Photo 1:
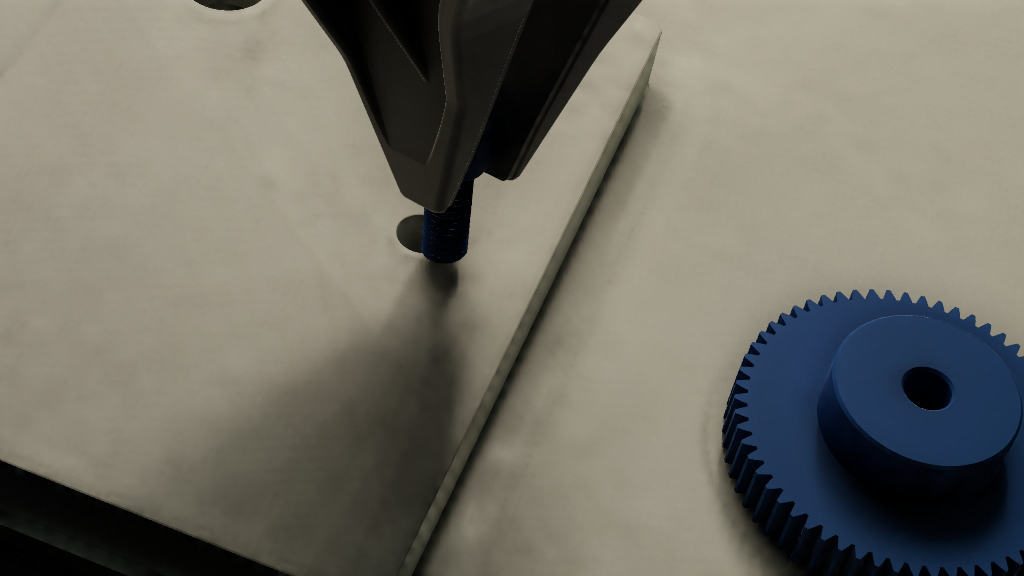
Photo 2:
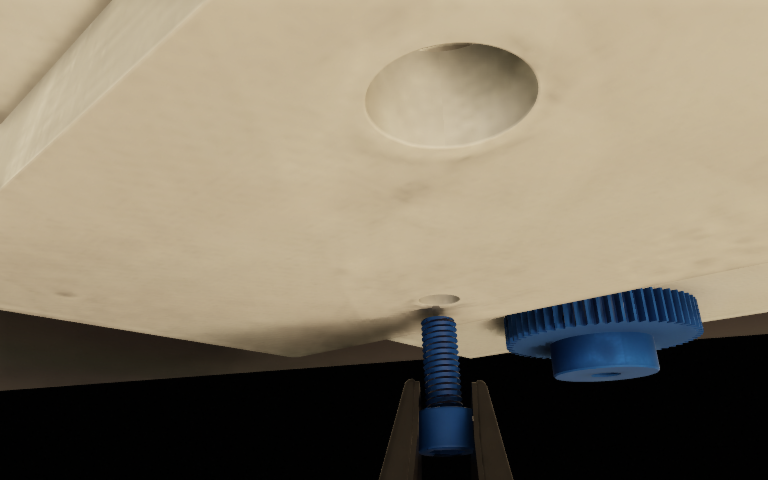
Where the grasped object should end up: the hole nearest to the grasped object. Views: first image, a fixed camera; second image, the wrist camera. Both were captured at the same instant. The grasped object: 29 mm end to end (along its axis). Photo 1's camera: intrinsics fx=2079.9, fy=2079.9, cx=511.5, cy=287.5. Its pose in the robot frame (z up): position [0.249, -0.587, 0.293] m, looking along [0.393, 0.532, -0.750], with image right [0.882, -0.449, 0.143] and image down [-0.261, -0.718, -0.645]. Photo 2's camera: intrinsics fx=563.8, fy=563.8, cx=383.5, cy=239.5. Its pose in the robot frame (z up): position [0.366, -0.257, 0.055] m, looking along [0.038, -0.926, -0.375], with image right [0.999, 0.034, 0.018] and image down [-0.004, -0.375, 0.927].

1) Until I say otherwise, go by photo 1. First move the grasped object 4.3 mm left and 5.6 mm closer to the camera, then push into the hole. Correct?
Not yet. That move goes the wrong way. Tilt the grasped object's rear end 4° right and 6° closer to the camera, pivoting on its leading end. Shift the grasped object 4.3 mm left and 5.6 mm farther from the camera. Then push it straight in.
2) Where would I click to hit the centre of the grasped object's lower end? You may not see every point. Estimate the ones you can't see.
(444, 249)
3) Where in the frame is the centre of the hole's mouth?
(421, 233)
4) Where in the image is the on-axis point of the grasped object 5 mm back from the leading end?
(446, 227)
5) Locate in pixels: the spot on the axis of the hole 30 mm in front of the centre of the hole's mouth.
(441, 113)
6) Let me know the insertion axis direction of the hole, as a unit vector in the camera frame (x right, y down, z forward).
[-0.14, 0.65, 0.75]
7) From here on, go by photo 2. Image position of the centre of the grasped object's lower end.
(438, 322)
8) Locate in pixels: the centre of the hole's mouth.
(439, 300)
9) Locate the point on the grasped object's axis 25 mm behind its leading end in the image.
(446, 434)
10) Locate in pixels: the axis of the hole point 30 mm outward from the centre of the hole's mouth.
(447, 444)
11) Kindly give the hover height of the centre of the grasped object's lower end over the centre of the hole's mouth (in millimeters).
3.2 mm
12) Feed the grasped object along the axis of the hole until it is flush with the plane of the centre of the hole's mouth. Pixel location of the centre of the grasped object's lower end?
(437, 308)
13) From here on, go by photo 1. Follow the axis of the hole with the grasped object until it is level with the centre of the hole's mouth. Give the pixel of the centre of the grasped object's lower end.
(442, 261)
